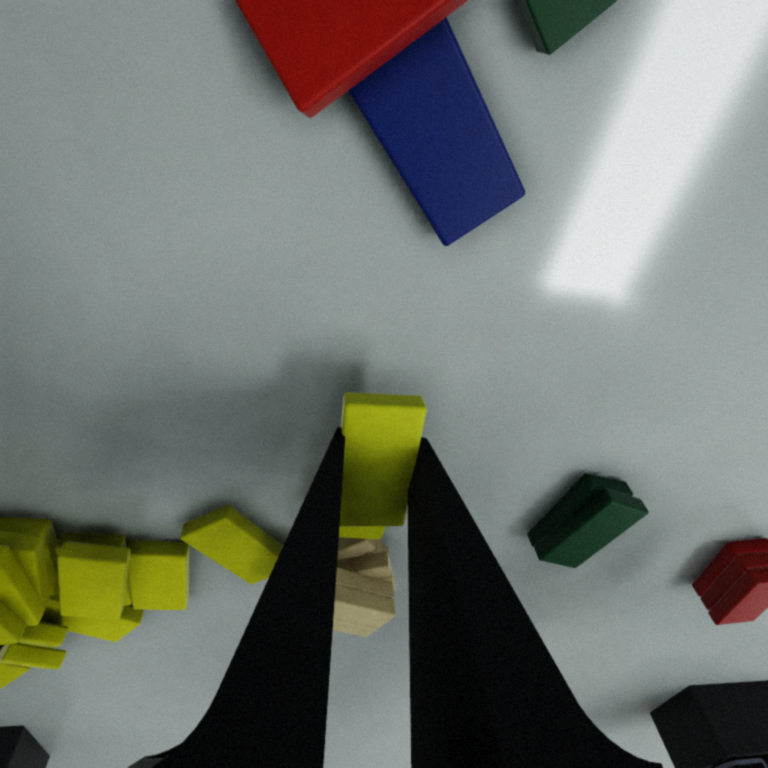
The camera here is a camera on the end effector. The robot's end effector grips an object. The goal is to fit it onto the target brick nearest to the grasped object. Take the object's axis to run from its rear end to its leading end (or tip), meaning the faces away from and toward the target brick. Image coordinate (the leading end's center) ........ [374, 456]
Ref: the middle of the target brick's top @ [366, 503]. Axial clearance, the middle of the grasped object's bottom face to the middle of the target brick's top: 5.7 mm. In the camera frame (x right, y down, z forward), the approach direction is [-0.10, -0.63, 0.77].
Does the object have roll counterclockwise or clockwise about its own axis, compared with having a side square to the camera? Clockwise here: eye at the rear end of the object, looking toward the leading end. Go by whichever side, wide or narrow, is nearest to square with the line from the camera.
clockwise

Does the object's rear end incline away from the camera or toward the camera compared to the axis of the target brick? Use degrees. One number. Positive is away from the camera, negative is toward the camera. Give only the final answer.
-10

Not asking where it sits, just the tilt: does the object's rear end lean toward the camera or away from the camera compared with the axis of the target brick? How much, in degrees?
toward, 10°

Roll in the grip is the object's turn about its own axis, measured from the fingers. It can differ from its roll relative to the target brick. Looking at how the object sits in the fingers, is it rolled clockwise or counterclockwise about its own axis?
counterclockwise

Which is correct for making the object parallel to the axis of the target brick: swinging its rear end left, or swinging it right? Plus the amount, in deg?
left, 2°

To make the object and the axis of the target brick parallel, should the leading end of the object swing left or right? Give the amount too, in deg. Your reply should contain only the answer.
right, 2°

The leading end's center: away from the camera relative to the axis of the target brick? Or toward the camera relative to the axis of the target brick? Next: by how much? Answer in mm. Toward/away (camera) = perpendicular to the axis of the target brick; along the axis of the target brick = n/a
toward, 29 mm

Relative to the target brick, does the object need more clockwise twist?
Yes.

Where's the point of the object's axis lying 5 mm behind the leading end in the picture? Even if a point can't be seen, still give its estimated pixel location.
[376, 467]

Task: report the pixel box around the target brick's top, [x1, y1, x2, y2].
[322, 457, 415, 541]

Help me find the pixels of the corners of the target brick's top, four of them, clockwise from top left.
[348, 457], [415, 463], [381, 541], [322, 537]

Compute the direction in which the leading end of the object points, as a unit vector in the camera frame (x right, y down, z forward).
[-0.13, -0.49, 0.86]

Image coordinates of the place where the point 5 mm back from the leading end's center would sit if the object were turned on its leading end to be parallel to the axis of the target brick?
[376, 469]

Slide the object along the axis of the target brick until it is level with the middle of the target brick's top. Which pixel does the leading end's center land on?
[372, 441]

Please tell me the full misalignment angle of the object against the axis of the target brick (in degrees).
10°
